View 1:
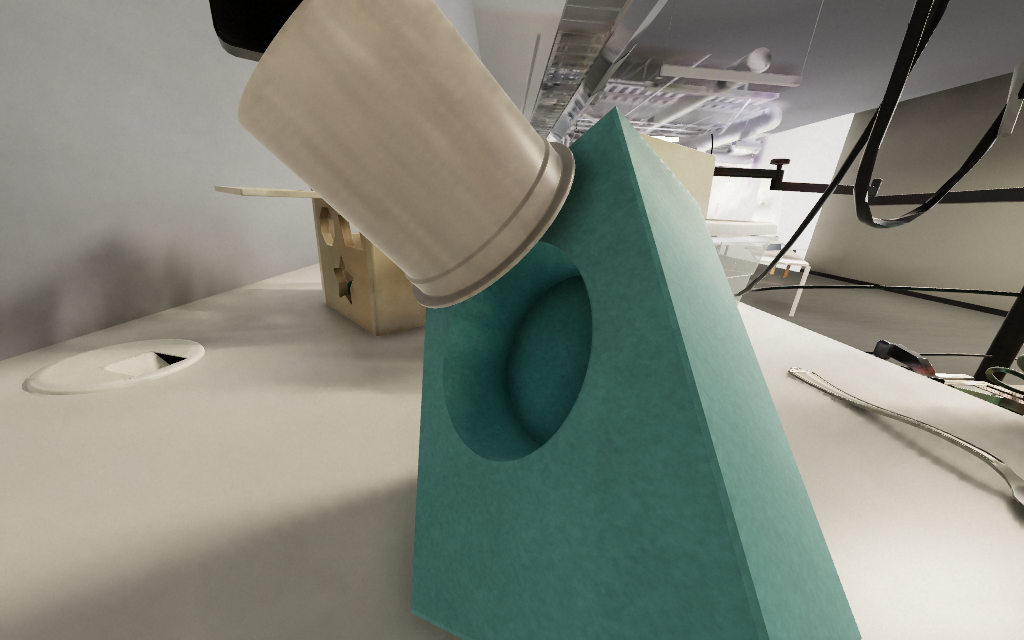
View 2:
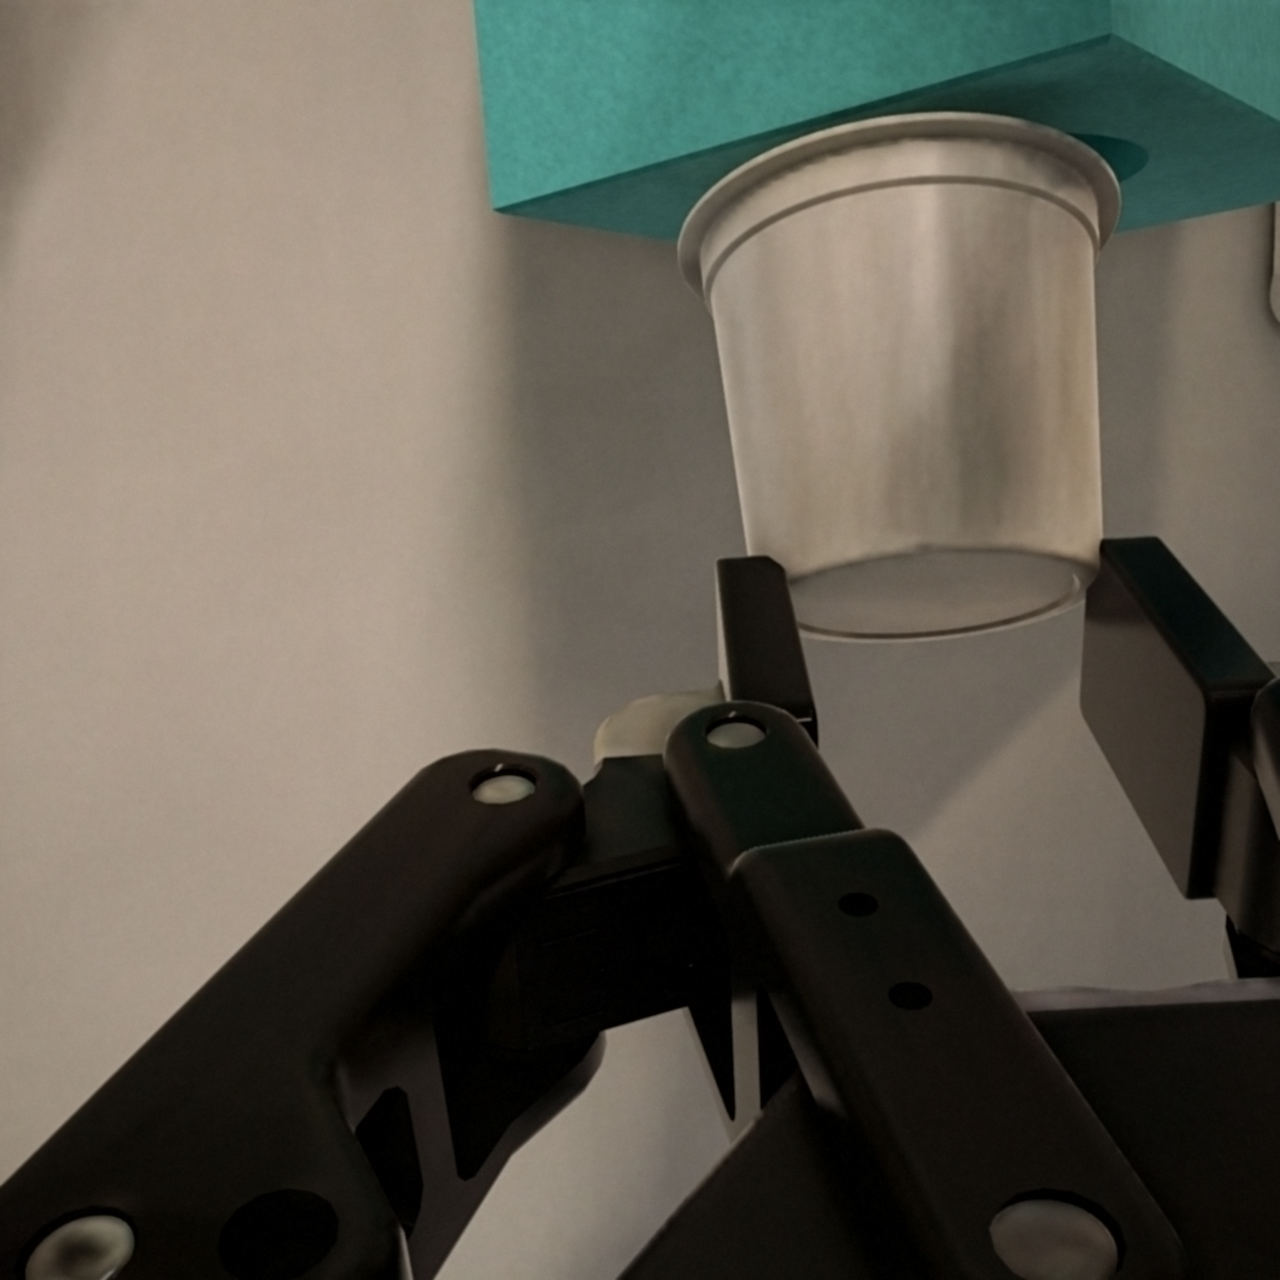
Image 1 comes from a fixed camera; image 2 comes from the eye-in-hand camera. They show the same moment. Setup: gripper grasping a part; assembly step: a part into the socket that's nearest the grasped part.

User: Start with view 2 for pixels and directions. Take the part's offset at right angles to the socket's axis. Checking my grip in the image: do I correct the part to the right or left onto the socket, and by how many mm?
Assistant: Right, 5.5 mm

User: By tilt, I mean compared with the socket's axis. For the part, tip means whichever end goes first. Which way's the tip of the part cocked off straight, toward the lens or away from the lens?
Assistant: Away

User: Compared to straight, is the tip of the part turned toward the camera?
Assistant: No

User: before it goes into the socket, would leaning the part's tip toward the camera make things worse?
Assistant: no

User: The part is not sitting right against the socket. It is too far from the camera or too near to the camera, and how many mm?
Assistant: Too near to the camera, by 27.7 mm.

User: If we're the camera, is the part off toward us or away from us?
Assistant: toward us
